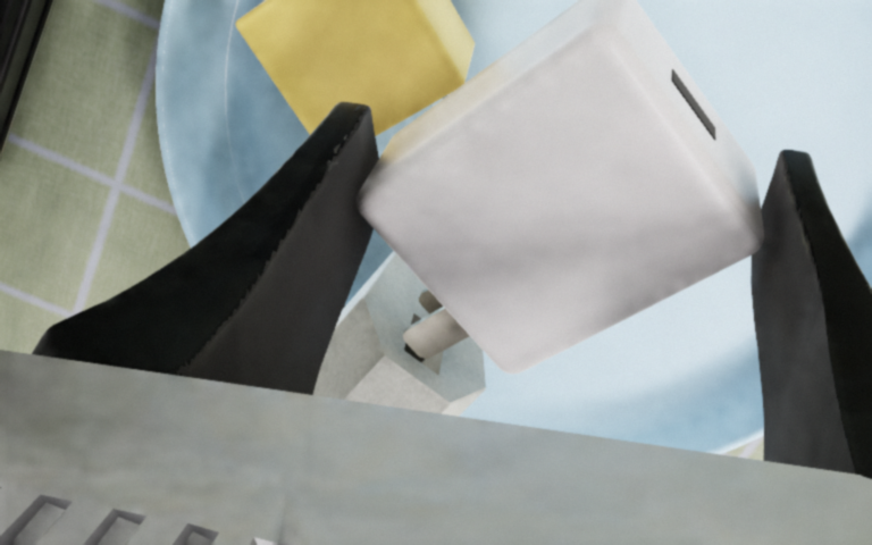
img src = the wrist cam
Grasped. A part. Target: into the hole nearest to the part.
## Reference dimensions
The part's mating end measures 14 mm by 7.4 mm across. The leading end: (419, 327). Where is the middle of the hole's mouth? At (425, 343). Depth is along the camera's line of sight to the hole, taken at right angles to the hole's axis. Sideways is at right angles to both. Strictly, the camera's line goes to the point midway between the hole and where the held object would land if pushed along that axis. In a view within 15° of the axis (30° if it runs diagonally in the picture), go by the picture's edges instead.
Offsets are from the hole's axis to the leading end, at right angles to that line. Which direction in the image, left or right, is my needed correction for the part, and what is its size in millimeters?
Right, 3.1 mm
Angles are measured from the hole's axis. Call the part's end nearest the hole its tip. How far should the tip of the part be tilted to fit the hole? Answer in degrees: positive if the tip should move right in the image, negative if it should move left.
+14.5°
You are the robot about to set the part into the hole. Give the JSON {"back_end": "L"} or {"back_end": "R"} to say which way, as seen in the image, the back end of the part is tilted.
{"back_end": "R"}
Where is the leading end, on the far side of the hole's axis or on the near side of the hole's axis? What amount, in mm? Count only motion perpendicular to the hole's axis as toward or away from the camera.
4.6 mm to the near side
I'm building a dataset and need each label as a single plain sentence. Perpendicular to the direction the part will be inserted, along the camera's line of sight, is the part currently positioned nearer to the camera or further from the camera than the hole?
It is positioned nearer to the camera.
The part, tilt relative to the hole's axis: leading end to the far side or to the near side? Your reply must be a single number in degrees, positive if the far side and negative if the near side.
6.5
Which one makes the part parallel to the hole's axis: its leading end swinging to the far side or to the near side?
near side
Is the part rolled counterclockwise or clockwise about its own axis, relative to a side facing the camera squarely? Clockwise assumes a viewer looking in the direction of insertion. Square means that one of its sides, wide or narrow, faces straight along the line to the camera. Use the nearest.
counterclockwise
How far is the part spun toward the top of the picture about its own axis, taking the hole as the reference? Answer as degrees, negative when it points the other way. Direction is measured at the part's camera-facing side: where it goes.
-0.1
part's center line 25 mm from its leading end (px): (520, 269)
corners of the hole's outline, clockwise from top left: (413, 313), (446, 336), (438, 375), (404, 350)
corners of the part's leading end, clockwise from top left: (416, 294), (439, 319), (423, 361), (398, 335)
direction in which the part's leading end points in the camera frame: [-0.74, 0.45, 0.50]
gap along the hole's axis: 4.0 mm
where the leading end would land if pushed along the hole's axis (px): (407, 340)
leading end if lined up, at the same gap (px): (438, 330)
